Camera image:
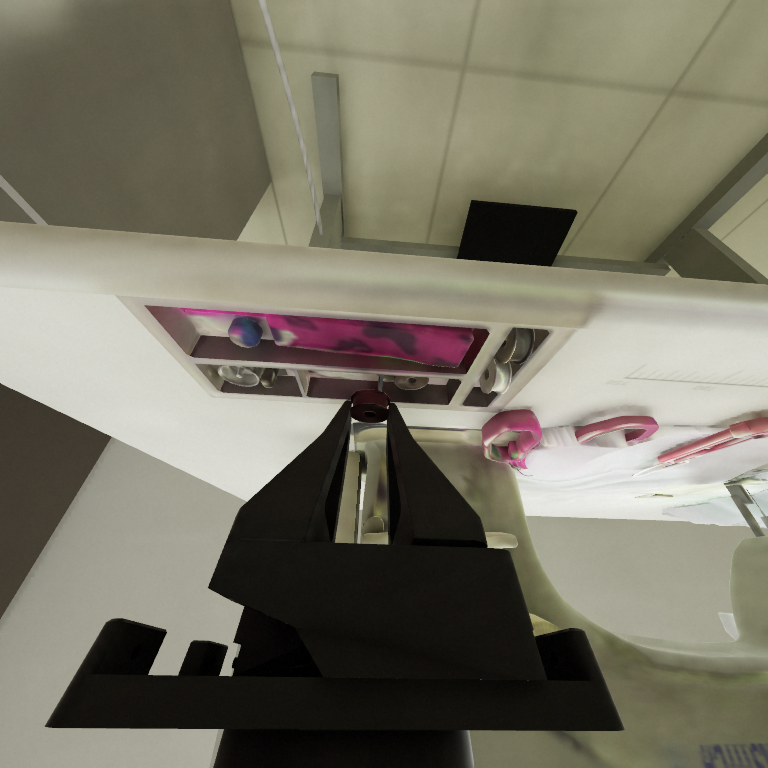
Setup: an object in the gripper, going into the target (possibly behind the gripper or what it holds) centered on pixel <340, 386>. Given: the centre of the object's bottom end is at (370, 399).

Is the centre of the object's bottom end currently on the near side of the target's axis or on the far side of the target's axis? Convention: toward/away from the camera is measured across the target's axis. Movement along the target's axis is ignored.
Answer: Near side
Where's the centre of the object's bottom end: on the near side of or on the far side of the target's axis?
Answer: Near side
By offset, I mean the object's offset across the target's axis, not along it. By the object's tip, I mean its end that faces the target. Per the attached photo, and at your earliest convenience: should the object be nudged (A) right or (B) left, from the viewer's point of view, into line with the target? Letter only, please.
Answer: B
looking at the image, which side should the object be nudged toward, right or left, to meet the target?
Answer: left
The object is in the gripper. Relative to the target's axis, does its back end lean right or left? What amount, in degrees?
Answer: Left, 1 degree
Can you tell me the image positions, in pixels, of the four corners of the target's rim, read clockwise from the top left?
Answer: (296, 369), (380, 374), (377, 401), (305, 397)
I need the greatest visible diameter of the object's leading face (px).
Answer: 40 px
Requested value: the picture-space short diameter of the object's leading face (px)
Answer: 20 px
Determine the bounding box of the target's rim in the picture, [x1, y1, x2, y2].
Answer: [296, 369, 380, 401]
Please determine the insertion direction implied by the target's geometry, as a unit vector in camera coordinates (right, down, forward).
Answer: [0.02, -0.84, 0.54]
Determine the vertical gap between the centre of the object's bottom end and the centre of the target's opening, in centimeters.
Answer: 1.30 cm
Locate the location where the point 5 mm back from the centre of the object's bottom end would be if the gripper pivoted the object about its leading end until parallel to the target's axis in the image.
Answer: (370, 408)
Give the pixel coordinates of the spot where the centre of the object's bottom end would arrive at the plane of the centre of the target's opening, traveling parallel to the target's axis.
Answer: (371, 379)
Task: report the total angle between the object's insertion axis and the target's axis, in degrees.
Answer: 1 degree
